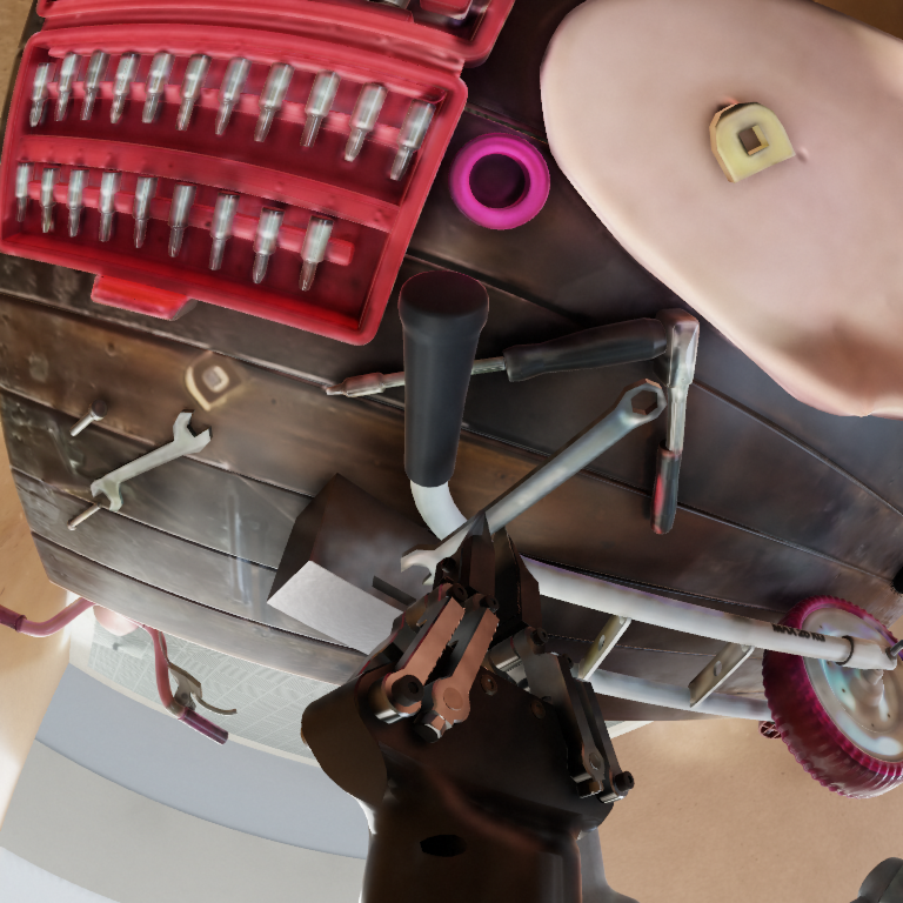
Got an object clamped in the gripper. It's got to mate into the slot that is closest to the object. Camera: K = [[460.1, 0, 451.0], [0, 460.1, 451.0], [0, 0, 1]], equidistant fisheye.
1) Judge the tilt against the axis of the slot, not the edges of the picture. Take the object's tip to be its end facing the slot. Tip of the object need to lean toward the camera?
Yes
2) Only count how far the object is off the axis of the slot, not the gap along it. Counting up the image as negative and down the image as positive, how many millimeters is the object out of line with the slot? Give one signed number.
-1.9 mm
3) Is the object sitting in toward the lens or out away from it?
out
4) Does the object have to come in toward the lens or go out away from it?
in
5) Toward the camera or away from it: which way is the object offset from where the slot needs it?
Away
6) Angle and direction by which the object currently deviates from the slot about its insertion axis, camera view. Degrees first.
7° clockwise
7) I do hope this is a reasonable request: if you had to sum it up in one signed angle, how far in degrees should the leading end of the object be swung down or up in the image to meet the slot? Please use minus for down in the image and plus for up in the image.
-2°
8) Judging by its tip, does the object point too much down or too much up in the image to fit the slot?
up
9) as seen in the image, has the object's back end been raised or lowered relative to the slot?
it's been lowered.
